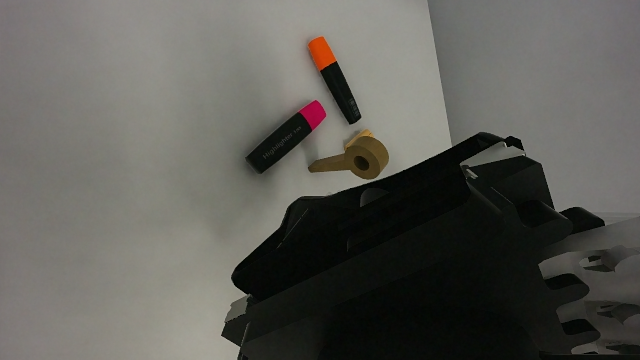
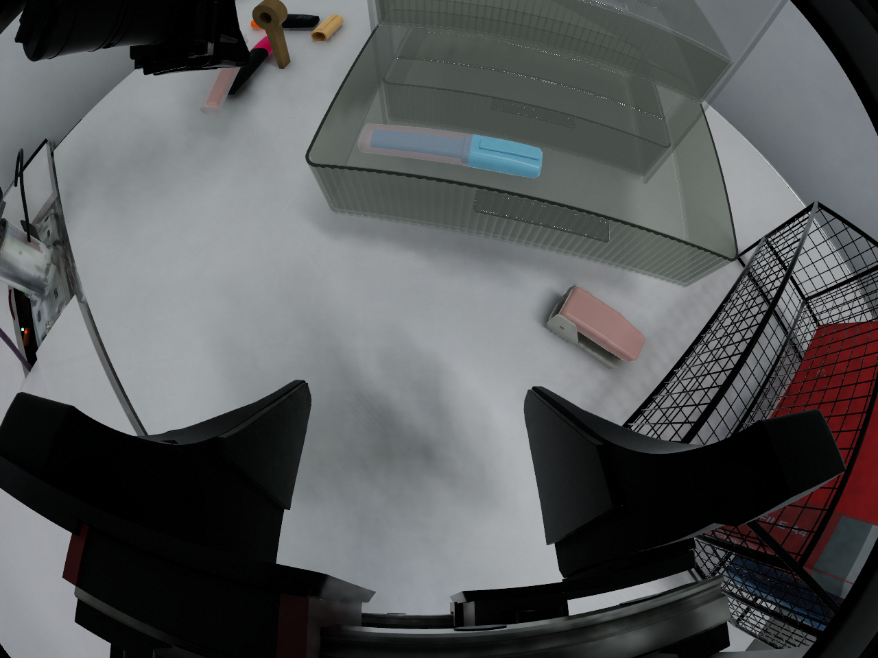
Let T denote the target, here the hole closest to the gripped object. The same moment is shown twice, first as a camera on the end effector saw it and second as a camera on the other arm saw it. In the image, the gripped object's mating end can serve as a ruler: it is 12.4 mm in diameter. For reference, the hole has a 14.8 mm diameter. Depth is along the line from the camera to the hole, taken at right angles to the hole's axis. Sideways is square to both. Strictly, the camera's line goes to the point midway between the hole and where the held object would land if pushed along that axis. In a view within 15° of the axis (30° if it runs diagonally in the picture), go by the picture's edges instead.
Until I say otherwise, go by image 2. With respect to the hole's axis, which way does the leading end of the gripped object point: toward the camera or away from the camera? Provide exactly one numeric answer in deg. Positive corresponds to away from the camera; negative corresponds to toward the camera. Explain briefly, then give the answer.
Leading end at (245, 34)
50 mm back along its center line: (225, 74)
If it were straight, that would be at (214, 65)
The difference has a component of 1.4 px away from the camera
At about 0.6 px/mm, that's 1.4 / 0.6 = 2.3 mm
Its tail end leans asin(2.3 / 50) = 3° that way, so its leading end points toward the camera
Final answer: -3
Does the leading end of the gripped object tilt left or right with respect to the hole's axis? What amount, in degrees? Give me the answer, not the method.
16° left
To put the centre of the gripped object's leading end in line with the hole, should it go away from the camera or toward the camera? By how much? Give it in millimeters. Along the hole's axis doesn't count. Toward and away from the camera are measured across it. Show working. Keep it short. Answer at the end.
Image 2: leading end at (245, 34), hole at (265, 18)
Image 1: leading end at (341, 190), hole at (361, 163)
Let g be the gap along the axis, d the offset away from image 2's camera, and s the offset to the right in image 2
s ≈ -1.4 mm
In image 2 it looks 24.1 mm out along the axis: 0.75 g + 0.66 d = 24.1
In image 1 it looks 2.4 mm across the axis (right is positive): -1.0 d + 0.08 s = 2.4
Solving: g = 34.3 mm, d = -2.5 mm
Final answer: 2.5 mm away
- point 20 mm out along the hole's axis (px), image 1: (348, 177)
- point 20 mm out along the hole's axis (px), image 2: (254, 28)
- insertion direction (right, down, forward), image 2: [0.32, -0.92, 0.23]
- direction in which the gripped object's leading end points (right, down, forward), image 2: [0.21, -0.98, -0.03]
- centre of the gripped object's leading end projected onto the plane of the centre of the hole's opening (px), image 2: (265, 16)
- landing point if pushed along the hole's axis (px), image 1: (364, 164)
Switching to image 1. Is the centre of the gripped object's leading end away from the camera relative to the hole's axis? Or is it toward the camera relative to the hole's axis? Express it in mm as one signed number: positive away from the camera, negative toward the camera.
-1.6
